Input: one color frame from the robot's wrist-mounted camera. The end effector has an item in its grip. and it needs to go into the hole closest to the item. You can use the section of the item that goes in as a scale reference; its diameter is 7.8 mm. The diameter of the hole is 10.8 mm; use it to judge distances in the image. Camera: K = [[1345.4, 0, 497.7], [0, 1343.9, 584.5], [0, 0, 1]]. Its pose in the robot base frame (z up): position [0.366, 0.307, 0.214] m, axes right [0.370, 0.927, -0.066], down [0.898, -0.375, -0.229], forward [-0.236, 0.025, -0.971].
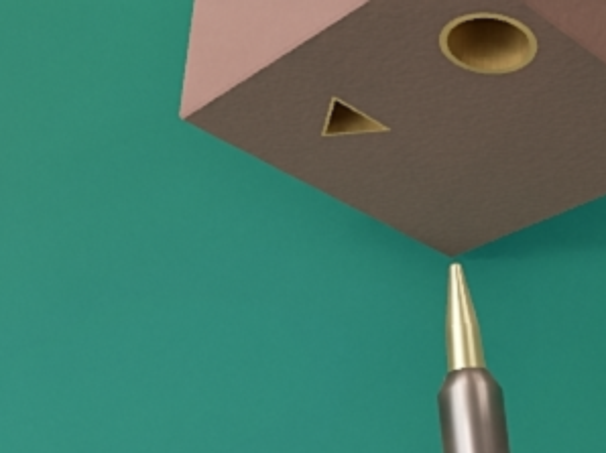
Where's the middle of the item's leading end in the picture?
[454, 262]

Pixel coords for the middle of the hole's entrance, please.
[488, 44]

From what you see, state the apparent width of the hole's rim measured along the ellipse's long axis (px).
84

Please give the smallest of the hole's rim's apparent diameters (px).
51

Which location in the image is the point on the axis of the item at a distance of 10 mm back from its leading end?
[464, 343]

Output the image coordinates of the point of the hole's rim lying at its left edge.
[446, 40]

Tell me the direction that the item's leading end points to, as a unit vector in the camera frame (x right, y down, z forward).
[-0.11, -0.98, 0.15]

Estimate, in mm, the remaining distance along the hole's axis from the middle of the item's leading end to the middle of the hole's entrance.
34.7 mm

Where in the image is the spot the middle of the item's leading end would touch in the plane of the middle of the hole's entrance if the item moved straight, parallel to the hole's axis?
[474, 7]

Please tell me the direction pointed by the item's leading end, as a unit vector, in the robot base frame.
[-0.96, 0.27, 0.08]

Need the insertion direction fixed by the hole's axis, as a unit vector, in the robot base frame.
[-0.90, 0.43, 0.00]

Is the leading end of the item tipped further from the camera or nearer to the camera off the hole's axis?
nearer

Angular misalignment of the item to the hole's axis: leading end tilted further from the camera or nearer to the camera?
nearer

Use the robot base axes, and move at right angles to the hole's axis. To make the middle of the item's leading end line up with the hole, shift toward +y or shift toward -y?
+y

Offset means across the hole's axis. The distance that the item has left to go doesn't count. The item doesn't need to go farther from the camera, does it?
Yes, it does.

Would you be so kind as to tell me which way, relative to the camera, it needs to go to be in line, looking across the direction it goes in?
Away from the camera

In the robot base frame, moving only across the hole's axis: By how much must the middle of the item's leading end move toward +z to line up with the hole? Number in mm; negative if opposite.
-7.4
